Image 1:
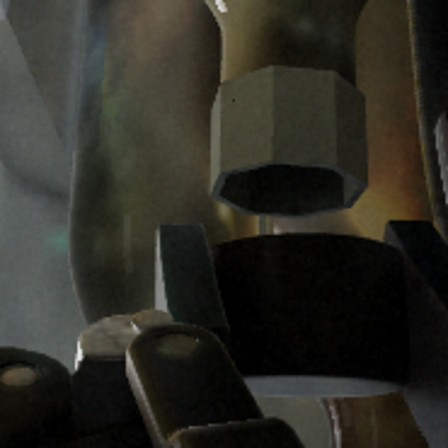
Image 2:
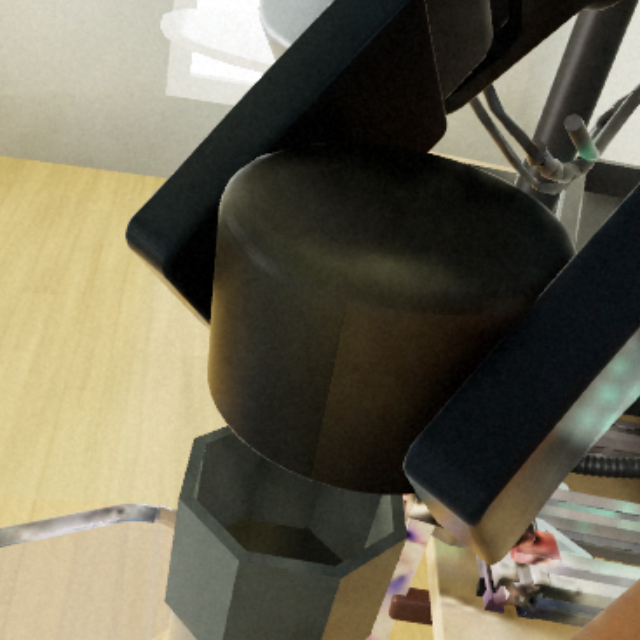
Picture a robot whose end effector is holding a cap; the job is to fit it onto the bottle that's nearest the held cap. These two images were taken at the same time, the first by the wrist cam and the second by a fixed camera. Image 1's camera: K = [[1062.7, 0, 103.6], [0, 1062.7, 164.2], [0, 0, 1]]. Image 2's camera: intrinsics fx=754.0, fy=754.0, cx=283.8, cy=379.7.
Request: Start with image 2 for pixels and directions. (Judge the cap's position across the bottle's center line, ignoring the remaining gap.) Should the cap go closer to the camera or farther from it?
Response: Closer
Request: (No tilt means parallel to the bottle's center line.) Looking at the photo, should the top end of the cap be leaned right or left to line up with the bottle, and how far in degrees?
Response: Right, 2°
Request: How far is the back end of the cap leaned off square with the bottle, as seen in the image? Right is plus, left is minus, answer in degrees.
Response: -2°
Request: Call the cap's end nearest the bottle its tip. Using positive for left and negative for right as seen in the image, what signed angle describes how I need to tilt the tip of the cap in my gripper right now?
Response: 2°
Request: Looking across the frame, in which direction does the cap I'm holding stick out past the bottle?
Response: To the right.
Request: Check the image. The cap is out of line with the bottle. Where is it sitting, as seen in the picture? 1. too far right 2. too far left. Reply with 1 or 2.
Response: 1
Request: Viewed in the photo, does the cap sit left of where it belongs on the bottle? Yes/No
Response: No
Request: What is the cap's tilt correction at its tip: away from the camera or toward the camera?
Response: The tip needs 5° toward the camera.
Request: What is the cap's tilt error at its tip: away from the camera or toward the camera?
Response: The tip is off by 5° away from the camera.
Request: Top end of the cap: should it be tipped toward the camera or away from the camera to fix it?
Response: away
